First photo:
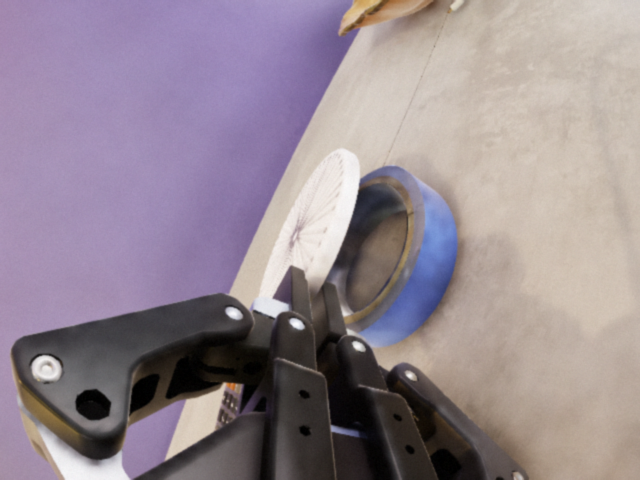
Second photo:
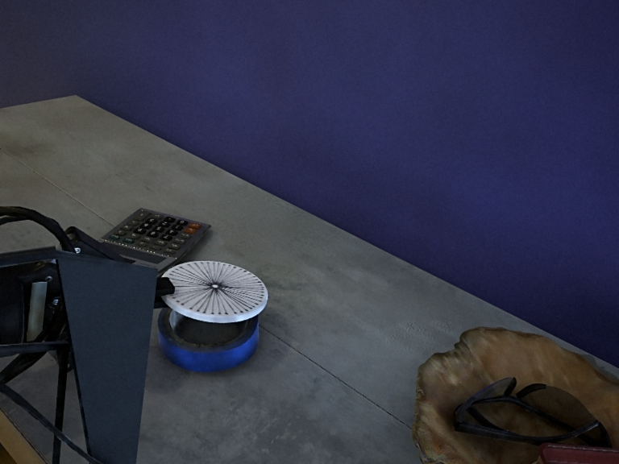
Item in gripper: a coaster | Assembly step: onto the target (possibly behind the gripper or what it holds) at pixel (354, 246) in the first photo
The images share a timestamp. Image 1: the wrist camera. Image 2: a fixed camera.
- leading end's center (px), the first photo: (308, 242)
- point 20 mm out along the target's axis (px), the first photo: (323, 231)
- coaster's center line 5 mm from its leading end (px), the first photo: (299, 238)
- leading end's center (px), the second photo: (214, 292)
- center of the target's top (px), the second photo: (209, 317)
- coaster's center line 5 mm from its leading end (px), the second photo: (214, 288)
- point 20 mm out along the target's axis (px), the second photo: (209, 301)
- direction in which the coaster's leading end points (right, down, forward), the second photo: [-0.21, 0.90, 0.39]
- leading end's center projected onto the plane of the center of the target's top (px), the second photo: (213, 307)
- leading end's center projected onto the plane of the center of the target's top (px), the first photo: (335, 255)
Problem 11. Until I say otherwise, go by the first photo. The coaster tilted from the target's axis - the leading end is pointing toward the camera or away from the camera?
toward
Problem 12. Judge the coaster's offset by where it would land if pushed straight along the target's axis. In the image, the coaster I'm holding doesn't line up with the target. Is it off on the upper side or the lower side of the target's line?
lower
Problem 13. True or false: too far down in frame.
True
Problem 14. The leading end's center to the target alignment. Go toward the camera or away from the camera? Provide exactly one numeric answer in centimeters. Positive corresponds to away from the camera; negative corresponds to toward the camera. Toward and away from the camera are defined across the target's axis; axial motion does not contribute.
-1.3
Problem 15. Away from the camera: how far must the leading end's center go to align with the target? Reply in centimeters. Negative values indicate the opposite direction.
-1.3
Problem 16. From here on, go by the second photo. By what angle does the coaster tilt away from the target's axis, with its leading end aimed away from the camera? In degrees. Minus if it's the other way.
-7
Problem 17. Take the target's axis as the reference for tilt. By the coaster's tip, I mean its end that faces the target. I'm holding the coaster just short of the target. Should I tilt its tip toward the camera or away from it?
Away from the camera.
